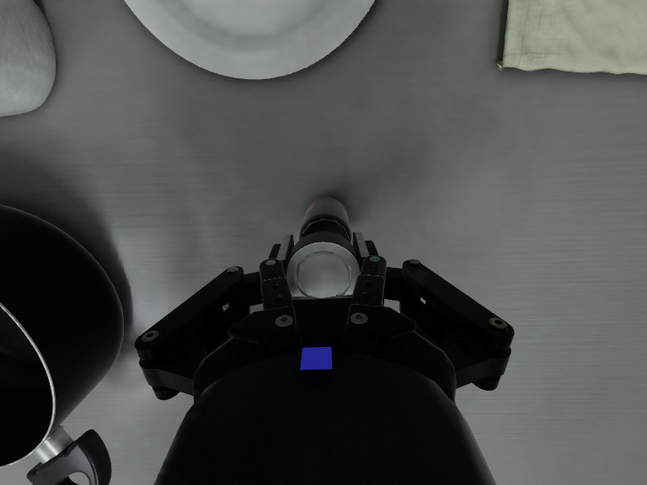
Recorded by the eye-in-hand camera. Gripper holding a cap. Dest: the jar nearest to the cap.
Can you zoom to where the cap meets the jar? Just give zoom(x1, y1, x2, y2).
zoom(260, 220, 370, 330)
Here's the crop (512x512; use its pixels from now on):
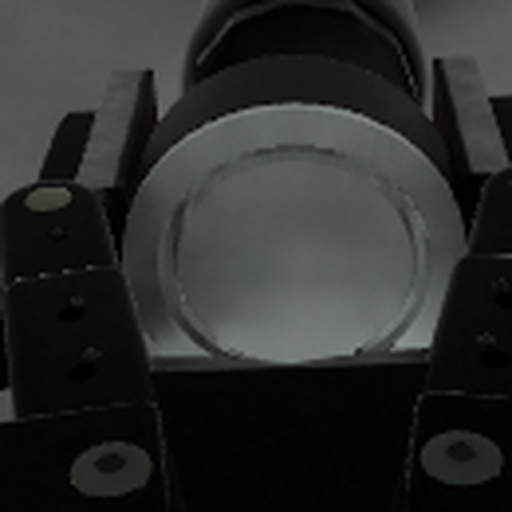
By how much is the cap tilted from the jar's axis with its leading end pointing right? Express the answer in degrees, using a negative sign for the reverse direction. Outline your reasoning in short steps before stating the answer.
Leading end at (295, 200)
10 mm back along its center line: (295, 238)
If it were straight, that would be at (293, 231)
The difference has a component of 1.6 px right
At about 8.14 px/mm, that's 1.6 / 8.14 = 0.2 mm
Its tail end leans asin(0.2 / 10) = 1° that way, so its leading end points left
So: -1
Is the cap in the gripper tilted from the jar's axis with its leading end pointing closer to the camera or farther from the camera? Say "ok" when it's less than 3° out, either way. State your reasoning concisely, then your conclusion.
Leading end at (295, 200)
10 mm back along its center line: (295, 238)
If it were straight, that would be at (293, 231)
The difference has a component of 6.7 px farther from the camera
At about 7.38 px/mm, that's 6.7 / 7.38 = 0.9 mm
Its tail end leans asin(0.9 / 10) = 5° that way, so its leading end points closer to the camera
So: Closer
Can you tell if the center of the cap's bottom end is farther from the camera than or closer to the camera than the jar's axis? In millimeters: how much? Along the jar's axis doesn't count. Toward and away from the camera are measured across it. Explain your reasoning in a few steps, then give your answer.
Leading end at (295, 200), jar at (302, 113)
Gap along the axis ≈ 34.0 mm
Pushed straight on, it lands at (300, 114)
Its miss has a component of 1.4 px farther from the camera
Scale that way ≈ 6.06 px/mm
Offset = 1.4 / 6.06 = 0.2 mm
So: Farther, 0.2 mm
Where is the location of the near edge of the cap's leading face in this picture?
(303, 53)
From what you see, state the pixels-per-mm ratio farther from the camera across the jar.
6.1
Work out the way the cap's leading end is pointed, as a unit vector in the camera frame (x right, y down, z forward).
[0.01, -0.41, 0.91]
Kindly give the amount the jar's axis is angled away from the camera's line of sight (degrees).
19°
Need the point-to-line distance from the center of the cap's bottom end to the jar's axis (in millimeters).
0.5 mm
